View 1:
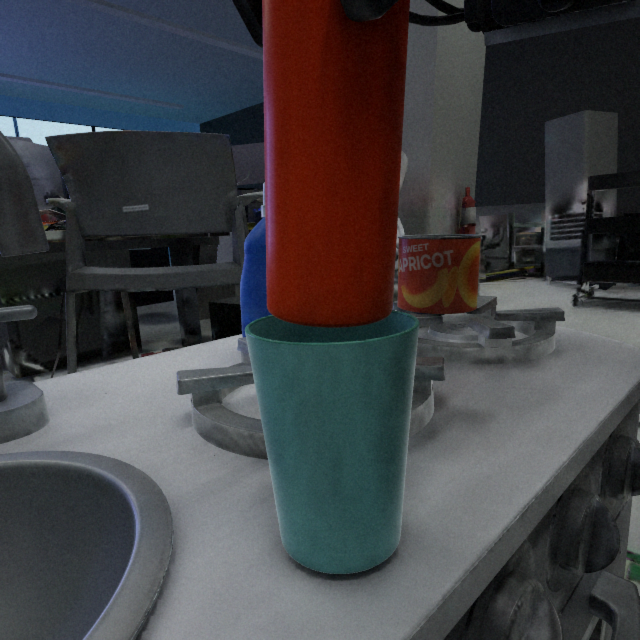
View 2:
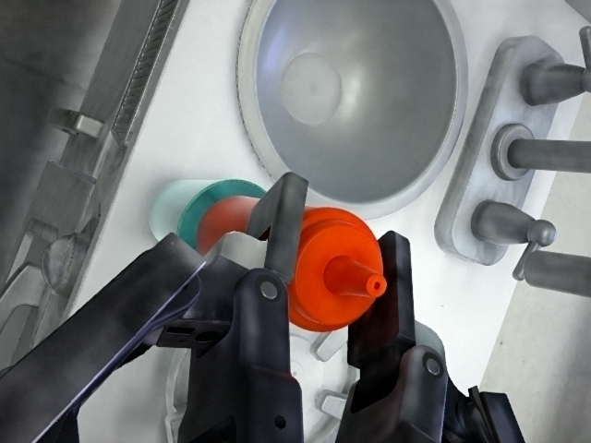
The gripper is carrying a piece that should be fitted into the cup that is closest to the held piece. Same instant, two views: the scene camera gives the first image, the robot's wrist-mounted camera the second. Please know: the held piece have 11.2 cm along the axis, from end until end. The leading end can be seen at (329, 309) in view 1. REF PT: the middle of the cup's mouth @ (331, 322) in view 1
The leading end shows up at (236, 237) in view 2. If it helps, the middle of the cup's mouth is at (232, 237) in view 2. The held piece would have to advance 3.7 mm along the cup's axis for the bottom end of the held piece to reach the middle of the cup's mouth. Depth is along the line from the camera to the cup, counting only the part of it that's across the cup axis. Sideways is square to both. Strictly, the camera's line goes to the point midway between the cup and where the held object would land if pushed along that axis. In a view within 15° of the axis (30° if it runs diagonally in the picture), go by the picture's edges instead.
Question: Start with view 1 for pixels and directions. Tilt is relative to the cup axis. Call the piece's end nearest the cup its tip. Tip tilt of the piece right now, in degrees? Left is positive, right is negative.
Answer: +3°
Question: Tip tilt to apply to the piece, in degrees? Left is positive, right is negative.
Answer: -3°
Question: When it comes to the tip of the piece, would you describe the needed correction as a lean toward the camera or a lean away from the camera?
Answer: Toward
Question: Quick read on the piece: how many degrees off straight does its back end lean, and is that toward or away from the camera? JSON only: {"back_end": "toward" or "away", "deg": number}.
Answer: {"back_end": "toward", "deg": 6}
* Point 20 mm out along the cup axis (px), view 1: (328, 250)
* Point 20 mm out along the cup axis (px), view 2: (252, 245)
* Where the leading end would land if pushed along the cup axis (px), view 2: (233, 236)
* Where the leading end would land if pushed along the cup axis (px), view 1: (330, 322)
